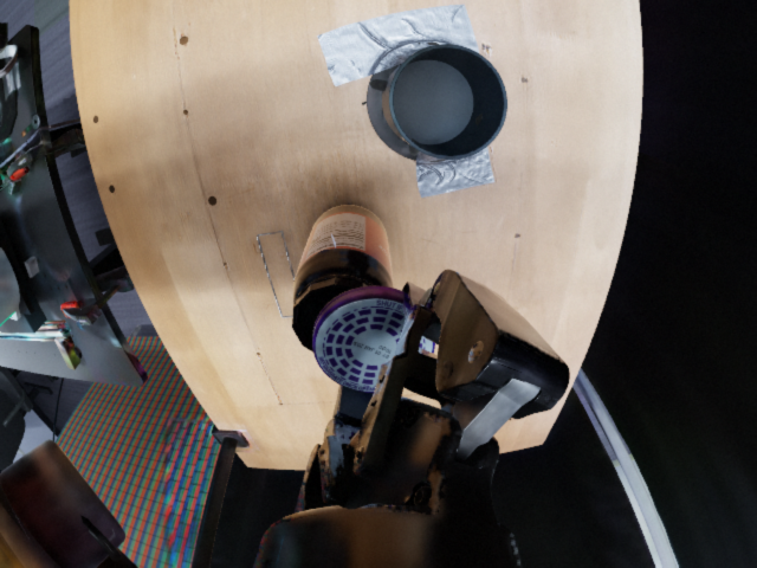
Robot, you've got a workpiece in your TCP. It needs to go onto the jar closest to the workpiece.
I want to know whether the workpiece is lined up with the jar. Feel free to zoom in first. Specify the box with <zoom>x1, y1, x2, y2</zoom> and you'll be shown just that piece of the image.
<zoom>250, 200, 530, 480</zoom>
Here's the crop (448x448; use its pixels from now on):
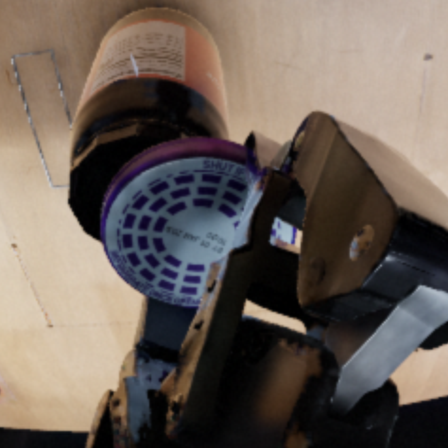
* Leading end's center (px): (198, 223)
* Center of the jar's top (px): (144, 202)
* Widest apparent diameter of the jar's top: 156 px
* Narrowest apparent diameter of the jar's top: 120 px
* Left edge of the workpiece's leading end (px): (101, 218)
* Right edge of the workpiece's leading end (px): (293, 225)
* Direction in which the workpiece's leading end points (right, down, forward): [-0.04, -0.44, 0.90]
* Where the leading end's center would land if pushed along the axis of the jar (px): (197, 189)
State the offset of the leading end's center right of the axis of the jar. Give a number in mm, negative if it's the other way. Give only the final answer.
19.7
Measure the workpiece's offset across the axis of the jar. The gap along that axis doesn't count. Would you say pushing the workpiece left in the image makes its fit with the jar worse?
No
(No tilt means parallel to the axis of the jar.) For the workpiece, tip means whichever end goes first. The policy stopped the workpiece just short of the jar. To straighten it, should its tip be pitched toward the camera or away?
Its tip should be pitched toward the camera.
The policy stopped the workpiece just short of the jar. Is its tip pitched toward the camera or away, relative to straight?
Its tip is pitched away from the camera.
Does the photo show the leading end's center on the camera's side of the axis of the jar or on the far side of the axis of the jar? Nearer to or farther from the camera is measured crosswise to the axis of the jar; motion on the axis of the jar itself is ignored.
Camera's side
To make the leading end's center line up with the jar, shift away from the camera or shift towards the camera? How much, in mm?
Away, 7.1 mm
